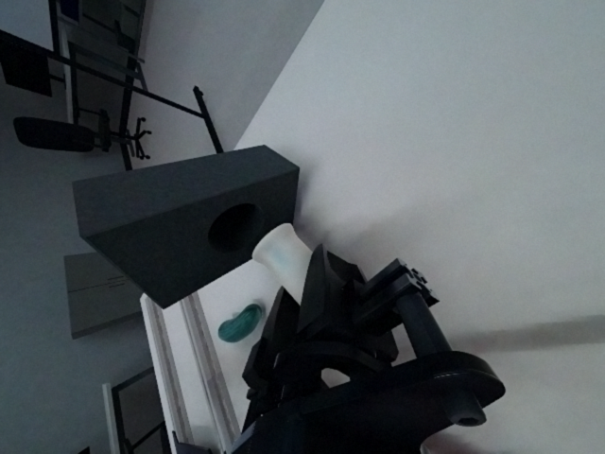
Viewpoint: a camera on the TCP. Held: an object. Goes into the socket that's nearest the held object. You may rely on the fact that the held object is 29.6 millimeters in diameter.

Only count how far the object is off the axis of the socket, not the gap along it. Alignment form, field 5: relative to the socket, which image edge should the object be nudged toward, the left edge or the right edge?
Left edge
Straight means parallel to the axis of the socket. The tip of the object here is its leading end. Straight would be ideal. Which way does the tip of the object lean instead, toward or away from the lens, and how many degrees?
Toward the lens, 13.2°
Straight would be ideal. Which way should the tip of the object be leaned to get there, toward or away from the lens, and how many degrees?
Away from the lens, 13.2°
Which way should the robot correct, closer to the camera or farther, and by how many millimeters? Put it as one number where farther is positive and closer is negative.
-12.1 mm
